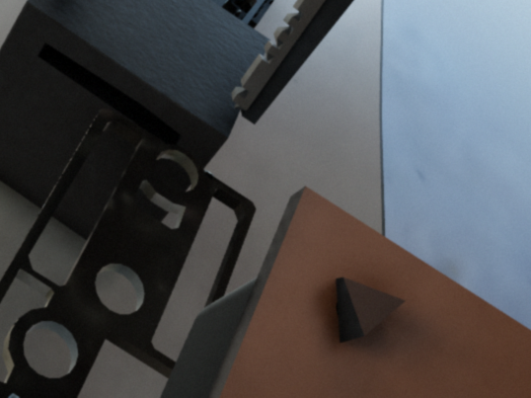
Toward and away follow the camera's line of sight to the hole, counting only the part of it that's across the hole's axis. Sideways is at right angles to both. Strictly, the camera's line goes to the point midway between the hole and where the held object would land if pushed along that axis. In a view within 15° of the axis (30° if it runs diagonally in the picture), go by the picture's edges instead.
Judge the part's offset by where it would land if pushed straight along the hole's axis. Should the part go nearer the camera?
No
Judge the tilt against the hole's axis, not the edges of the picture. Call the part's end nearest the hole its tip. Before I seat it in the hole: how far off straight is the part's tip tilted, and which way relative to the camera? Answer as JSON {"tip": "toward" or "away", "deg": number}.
{"tip": "toward", "deg": 12.0}
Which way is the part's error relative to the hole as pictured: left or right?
Right
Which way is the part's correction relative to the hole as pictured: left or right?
Left
